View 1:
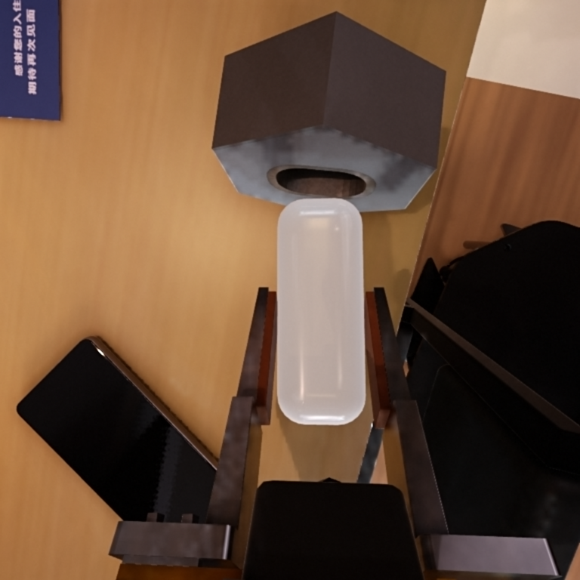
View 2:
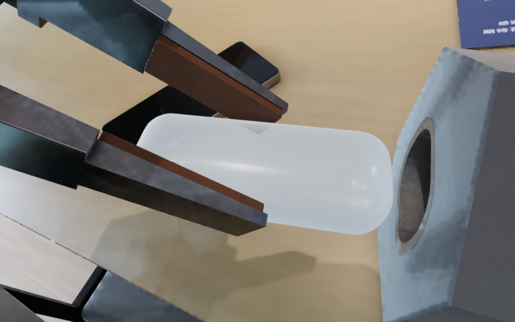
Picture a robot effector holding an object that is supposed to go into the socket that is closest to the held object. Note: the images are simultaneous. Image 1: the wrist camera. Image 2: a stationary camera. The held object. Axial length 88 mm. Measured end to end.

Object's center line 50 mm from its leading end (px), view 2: [240, 168]
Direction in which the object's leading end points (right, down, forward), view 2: [0.98, 0.11, -0.16]
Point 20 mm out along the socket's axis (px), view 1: [314, 232]
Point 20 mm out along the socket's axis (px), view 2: [348, 170]
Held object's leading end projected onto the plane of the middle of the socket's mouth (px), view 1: [321, 186]
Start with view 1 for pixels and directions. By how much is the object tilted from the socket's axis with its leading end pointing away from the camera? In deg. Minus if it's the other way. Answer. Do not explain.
0.5
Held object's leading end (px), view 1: [319, 201]
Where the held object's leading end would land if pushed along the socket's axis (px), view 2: [409, 190]
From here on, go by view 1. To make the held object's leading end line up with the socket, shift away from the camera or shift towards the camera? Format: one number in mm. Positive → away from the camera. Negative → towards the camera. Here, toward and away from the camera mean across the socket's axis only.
-3.1
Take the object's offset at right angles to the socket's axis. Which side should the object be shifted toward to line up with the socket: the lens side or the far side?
the lens side
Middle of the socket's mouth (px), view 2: [413, 185]
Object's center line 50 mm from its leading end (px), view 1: [320, 324]
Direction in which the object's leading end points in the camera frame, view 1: [0.00, -1.00, 0.09]
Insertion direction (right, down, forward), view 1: [0.12, -0.99, 0.08]
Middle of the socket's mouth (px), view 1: [320, 183]
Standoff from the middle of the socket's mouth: 6.2 mm
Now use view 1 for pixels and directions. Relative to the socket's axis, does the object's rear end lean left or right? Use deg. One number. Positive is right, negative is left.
7.2
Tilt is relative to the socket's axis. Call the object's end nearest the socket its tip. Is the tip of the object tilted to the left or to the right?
The tip is tilted to the left.
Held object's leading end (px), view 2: [389, 185]
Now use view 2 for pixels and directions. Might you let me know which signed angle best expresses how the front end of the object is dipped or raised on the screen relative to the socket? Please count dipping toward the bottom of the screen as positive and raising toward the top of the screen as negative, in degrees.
-5.9°
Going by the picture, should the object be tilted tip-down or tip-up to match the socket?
tip-down
